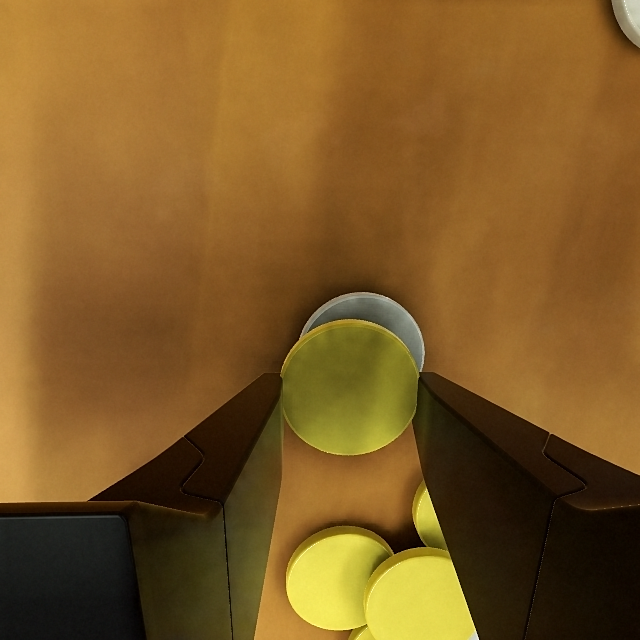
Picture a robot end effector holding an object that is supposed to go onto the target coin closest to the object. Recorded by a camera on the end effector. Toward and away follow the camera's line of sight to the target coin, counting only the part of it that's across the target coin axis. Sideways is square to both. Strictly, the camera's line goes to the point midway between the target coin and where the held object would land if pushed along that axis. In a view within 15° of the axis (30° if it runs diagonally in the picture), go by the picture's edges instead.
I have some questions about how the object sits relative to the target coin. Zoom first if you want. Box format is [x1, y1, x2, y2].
[180, 230, 470, 520]
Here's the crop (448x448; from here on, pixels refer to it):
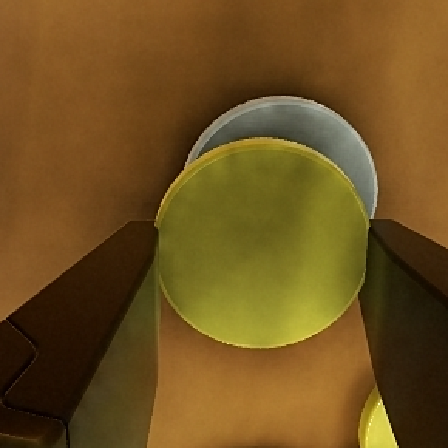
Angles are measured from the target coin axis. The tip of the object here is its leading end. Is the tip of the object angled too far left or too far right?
Too far right
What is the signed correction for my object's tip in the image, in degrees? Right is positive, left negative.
-4°
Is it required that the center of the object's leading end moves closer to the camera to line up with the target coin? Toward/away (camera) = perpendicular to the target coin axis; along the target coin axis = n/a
yes
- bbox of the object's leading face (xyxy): [153, 136, 366, 335]
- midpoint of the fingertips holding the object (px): (252,257)
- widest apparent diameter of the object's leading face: 214 px
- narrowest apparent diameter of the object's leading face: 197 px
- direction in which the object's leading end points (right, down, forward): [-0.02, -0.26, 0.96]
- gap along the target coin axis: 8.6 mm
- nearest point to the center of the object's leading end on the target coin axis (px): (291,218)
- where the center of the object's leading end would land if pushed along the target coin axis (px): (252,218)
